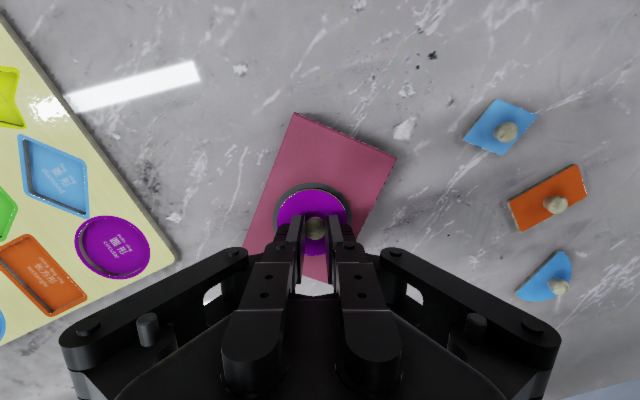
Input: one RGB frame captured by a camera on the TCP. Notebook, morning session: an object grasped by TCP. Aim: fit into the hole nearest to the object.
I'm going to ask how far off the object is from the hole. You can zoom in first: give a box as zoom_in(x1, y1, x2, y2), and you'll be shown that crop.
zoom_in(240, 130, 370, 260)
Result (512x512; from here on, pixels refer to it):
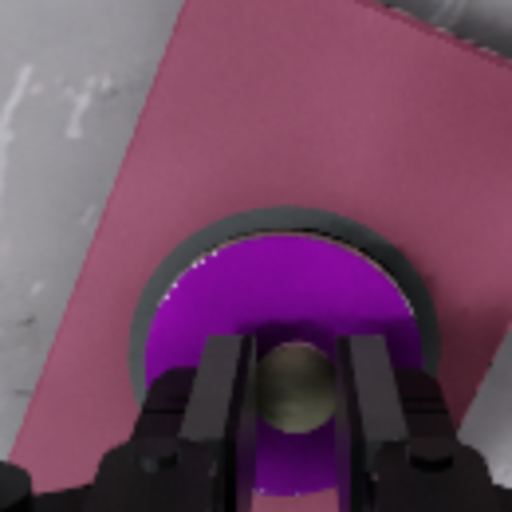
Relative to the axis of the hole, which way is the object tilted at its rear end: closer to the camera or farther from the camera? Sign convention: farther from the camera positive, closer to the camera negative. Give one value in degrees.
-1
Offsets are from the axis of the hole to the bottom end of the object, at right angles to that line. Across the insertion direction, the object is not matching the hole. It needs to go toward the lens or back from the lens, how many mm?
Back from the lens, 1.3 mm.
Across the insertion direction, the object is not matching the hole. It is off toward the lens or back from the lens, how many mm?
Toward the lens, 1.3 mm.
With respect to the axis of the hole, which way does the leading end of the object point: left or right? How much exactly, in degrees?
right, 3°
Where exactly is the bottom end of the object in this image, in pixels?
(284, 362)
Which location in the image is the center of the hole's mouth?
(285, 357)
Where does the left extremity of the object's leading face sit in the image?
(147, 371)
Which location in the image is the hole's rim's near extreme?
(274, 226)
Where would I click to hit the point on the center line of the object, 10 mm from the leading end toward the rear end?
(283, 387)
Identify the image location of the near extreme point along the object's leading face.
(273, 229)
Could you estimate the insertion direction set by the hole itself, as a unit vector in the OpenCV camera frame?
[-0.06, -0.31, 0.95]
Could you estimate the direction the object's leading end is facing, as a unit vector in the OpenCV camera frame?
[-0.01, -0.29, 0.96]
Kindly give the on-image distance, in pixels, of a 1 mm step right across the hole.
6.3
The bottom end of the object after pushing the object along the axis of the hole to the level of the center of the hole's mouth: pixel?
(283, 349)
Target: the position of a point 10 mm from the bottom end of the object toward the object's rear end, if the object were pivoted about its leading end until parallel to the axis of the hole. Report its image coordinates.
(286, 388)
